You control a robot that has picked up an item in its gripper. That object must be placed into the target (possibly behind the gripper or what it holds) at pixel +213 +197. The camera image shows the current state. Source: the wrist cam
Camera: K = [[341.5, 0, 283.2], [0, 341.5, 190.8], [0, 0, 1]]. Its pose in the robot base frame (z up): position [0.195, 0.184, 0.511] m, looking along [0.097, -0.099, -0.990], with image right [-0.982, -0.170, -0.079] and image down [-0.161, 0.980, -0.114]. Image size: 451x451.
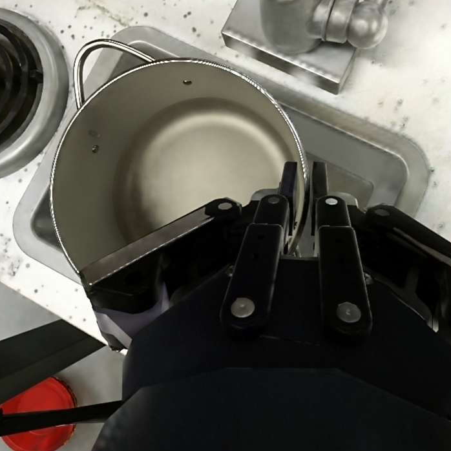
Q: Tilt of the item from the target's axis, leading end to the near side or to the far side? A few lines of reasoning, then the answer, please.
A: If it were straight, the item would be seen about 18° from end-on
It's seen about 16° from end-on
Its back end leans 18 - 16 = 2° to the near side, so its leading end points to the far side
Final answer: far side

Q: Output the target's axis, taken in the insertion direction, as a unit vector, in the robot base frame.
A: [0.00, 0.00, -1.00]

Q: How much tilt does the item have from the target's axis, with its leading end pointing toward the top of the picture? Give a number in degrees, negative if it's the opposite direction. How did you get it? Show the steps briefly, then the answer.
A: Leading end at [211, 192]
50 mm back along its center line: [184, 189]
If it were straight, that would be at [184, 181]
The difference has a component of 6.8 px toward the bottom of the picture
At about 1.93 px/mm, that's 6.8 / 1.93 = 3.5 mm
Its back end leans asin(3.5 / 50) = 4° that way, so its leading end points toward the top of the picture
Final answer: +4

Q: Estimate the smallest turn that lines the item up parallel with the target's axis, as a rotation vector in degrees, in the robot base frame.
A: [4, 1, 0]

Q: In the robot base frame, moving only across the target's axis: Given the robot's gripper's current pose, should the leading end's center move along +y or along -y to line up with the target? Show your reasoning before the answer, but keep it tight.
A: Move toward the bottom of the picture ≈ 2.9 mm, along [0.17, 0.98, 0.00]
Move to the far side ≈ 0.5 mm, along [0.98, -0.17, 0.00]
y: 2.9 × 0.98 + 0.5 × -0.17 = 2.8 mm
Final answer: +y
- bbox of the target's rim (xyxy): [24, 35, 415, 387]
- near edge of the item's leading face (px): [286, 219]
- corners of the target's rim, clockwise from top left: [129, 35], [415, 162], [311, 387], [24, 229]
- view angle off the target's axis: 17 deg
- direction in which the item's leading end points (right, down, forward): [0.07, 0.04, 1.00]
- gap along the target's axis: 8.2 mm
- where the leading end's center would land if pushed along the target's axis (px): [215, 193]
